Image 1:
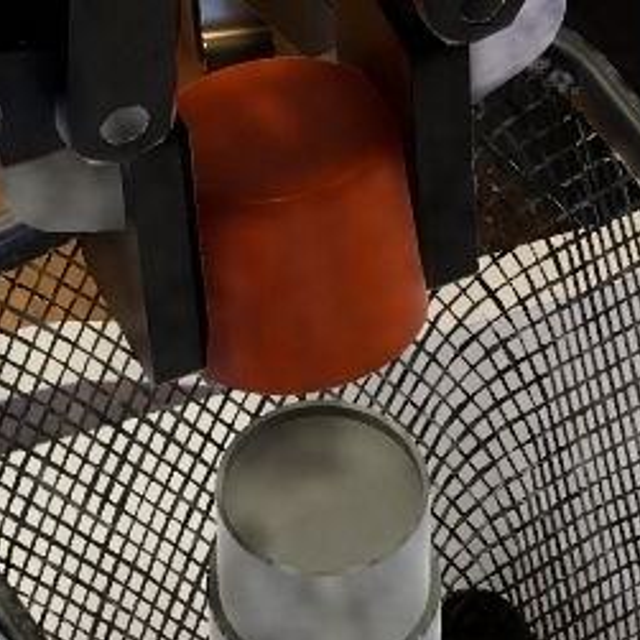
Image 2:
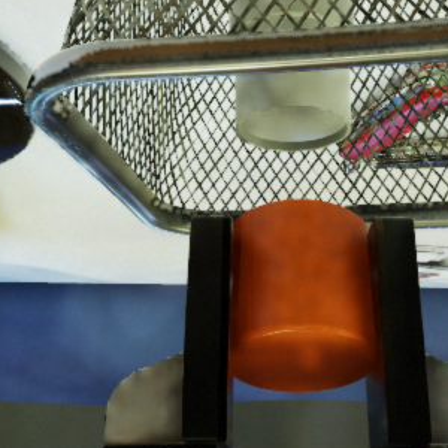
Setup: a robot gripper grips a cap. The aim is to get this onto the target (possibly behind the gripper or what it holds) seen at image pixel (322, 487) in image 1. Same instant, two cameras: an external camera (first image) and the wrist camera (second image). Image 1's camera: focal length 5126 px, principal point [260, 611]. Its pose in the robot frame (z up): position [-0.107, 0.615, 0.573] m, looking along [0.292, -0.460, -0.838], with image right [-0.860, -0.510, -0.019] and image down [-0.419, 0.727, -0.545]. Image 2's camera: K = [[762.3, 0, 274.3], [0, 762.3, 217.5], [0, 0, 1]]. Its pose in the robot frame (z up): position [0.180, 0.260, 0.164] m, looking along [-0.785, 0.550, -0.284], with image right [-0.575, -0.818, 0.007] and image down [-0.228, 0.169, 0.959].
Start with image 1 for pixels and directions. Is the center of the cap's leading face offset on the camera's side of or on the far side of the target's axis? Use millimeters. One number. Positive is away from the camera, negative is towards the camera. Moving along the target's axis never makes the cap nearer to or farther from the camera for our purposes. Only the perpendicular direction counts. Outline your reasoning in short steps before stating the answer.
Image 1: leading end at [302, 318], target at [322, 487]
Image 2: leading end at [297, 240], target at [293, 130]
Let g be the gap along the axis, d the offset away from image 1's camera, and s the offset to the right in image 1
s ≈ -1.8 mm
In image 1 it looks 18.2 mm out along the axis: 0.57 g + 0.83 d = 18.2
In image 2 it looks 20.8 mm out along the axis: 0.92 g - 0.35 d + 0.17 s = 20.8
Solving: g = 24.8 mm, d = 4.9 mm
Answer: 4.9

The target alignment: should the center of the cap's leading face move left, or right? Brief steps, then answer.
Leading end at [302, 318], target at [322, 487]
Gap along the axis ≈ 24.8 mm
Pushed straight on, it lands at [305, 449]
Its miss has a component of 16.2 px left
Scale that way ≈ 8.98 px/mm
Offset = 16.2 / 8.98 = 1.8 mm
Answer: right

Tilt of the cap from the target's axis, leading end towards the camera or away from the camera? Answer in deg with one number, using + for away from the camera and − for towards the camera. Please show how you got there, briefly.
If it were straight, the cap would be seen about 36° from end-on
It's seen about 54° from end-on
Its back end leans 54 - 36 = 18° away from the camera, so its leading end points towards the camera
Answer: -18

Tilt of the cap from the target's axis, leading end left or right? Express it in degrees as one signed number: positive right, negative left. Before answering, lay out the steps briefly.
Leading end at [302, 318]
20 mm back along its center line: [275, 167]
If it were straight, that would be at [300, 204]
The difference has a component of 24.0 px left
At about 9.55 px/mm, that's 24.0 / 9.55 = 2.5 mm
Its back end leans asin(2.5 / 20) = 7° that way, so its leading end points right
Answer: 7
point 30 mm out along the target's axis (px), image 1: [319, 327]
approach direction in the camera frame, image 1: [0.02, 0.54, 0.84]
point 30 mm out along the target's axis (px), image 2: [295, 273]
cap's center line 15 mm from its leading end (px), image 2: [299, 311]
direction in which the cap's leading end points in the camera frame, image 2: [-0.01, -0.82, 0.57]
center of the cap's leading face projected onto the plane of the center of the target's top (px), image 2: [295, 119]

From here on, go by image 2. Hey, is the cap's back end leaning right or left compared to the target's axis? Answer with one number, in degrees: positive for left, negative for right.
-1
